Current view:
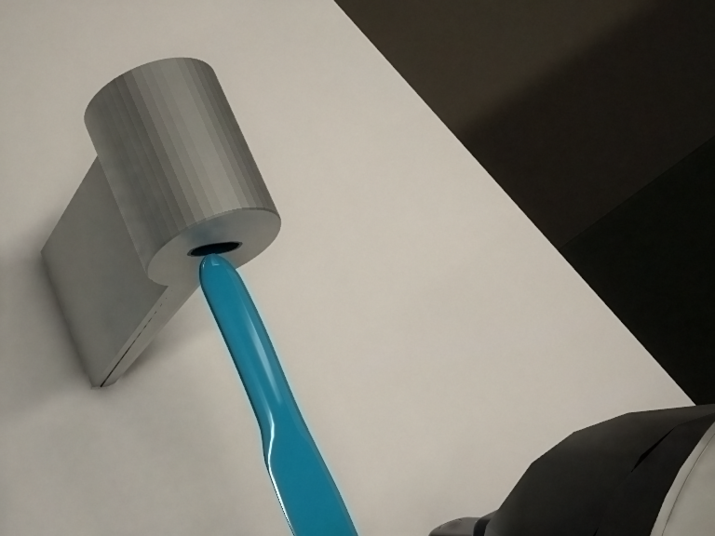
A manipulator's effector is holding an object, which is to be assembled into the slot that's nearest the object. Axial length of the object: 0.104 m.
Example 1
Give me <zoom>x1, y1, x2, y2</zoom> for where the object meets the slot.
<zoom>60, 170, 310, 420</zoom>
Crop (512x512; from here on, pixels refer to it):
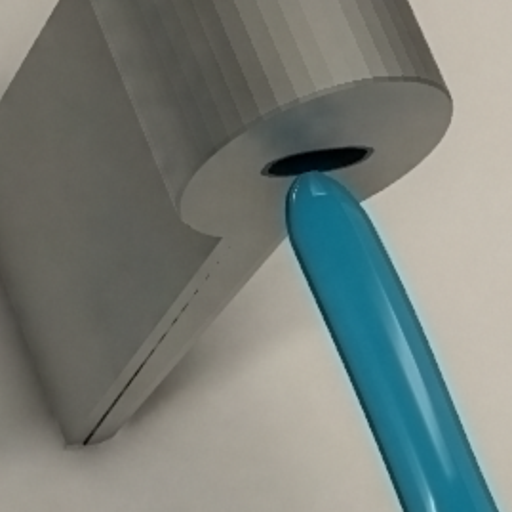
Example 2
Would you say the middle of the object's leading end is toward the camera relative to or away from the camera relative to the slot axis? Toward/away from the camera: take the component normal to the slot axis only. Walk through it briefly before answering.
Leading end at x=306, y=175, slot at x=317, y=161
Gap along the axis ≈ 2.0 mm
Pushed straight in, it lands at x=300, y=161
Its miss has a component of 7.0 px toward the camera
Scale that way ≈ 3.27 px/mm
Offset = 7.0 / 3.27 = 2.1 mm
=> toward
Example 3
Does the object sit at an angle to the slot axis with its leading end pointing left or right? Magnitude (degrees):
0 deg
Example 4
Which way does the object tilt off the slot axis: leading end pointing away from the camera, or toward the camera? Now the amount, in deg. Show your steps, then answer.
Leading end at x=306, y=175
30 mm back along its center line: x=403, y=399
If it were straight, that would be at x=399, y=392
The difference has a component of 9.6 px away from the camera
At about 2.72 px/mm, that's 9.6 / 2.72 = 3.5 mm
Its back end leans asin(3.5 / 30) = 7° that way, so its leading end points toward the camera
=> toward, 7 deg
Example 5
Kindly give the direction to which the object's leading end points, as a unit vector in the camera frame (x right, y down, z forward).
[-0.40, -0.88, 0.23]
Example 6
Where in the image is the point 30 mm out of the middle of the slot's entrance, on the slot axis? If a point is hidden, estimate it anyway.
x=410, y=376
